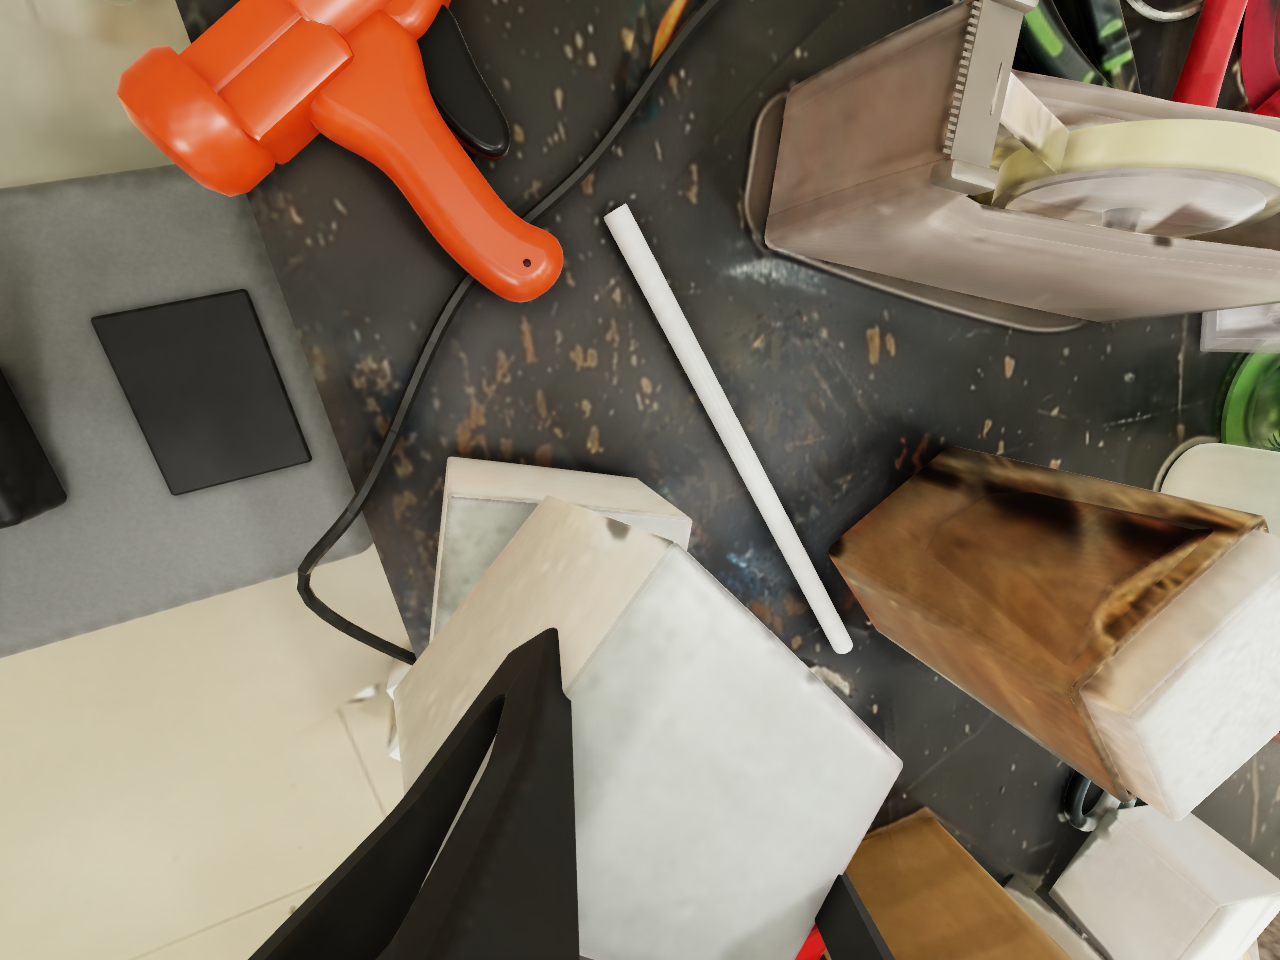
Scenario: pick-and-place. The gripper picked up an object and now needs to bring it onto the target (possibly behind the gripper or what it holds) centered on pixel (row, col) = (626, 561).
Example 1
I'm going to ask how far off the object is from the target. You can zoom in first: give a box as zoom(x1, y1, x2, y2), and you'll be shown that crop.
zoom(220, 300, 880, 960)
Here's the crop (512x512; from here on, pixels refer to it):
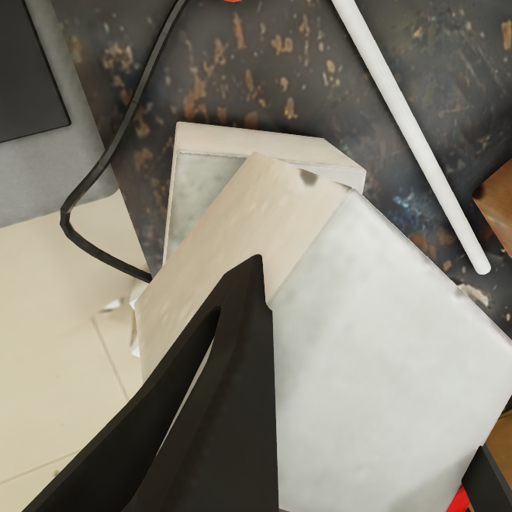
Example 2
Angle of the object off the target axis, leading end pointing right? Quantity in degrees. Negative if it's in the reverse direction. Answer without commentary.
-10
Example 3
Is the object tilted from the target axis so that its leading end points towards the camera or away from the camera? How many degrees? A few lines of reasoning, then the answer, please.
Leading end at [275, 278]
50 mm back along its center line: [328, 336]
If it were straight, that would be at [306, 362]
The difference has a component of 12.5 px towards the camera
At about 2.73 px/mm, that's 12.5 / 2.73 = 4.6 mm
Its rear end leans asin(4.6 / 50) = 5° that way, so its leading end points away from the camera
So: 5° away
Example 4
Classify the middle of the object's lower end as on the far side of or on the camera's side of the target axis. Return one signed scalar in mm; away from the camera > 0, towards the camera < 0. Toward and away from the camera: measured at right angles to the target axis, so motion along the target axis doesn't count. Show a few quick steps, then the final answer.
Leading end at [275, 278], target at [265, 253]
Gap along the axis ≈ 16.2 mm
Pushed straight on, it lands at [268, 259]
Its miss has a component of 7.1 px away from the camera
Scale that way ≈ 2.07 px/mm
Offset = 7.1 / 2.07 = 3.4 mm
So: +3.4
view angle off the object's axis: 28°
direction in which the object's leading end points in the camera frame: [-0.42, -0.08, 0.90]
